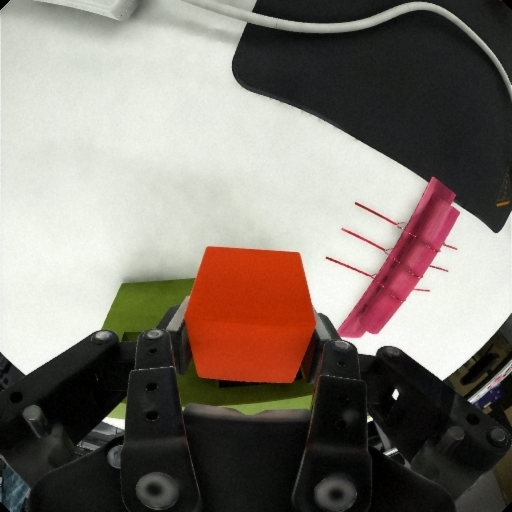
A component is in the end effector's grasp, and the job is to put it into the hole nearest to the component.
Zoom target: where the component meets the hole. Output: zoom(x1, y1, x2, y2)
zoom(140, 190, 370, 420)
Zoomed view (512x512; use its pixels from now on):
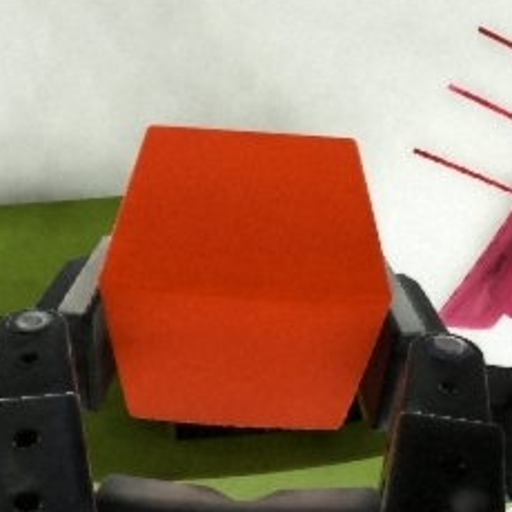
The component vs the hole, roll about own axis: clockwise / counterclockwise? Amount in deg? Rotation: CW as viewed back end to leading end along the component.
7° clockwise
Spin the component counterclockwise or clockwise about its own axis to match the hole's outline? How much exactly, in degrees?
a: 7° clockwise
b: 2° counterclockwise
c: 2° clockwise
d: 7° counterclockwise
d
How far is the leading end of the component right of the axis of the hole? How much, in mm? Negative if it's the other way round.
-5.7
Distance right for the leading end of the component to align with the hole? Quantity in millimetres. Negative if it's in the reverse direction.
5.7
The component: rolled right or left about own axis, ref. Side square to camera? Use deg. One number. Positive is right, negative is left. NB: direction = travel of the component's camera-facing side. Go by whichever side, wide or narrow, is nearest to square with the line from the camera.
1
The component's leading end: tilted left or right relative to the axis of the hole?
Left
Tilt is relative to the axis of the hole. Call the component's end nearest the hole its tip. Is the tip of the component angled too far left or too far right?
Too far left
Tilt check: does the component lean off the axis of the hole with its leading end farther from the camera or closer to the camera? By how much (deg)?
1° farther
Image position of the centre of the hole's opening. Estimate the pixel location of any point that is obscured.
(261, 350)
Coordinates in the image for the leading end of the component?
(238, 343)
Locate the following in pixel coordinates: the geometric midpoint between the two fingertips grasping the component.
(243, 278)
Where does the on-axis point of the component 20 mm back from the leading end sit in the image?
(242, 294)
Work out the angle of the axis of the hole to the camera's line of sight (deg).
35
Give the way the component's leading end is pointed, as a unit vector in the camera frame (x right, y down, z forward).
[-0.07, 0.83, 0.56]
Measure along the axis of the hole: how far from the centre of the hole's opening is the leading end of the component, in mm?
7.5 mm
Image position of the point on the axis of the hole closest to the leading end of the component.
(260, 334)
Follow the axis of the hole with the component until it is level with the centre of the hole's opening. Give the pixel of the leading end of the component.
(240, 360)
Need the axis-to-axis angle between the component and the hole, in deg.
6
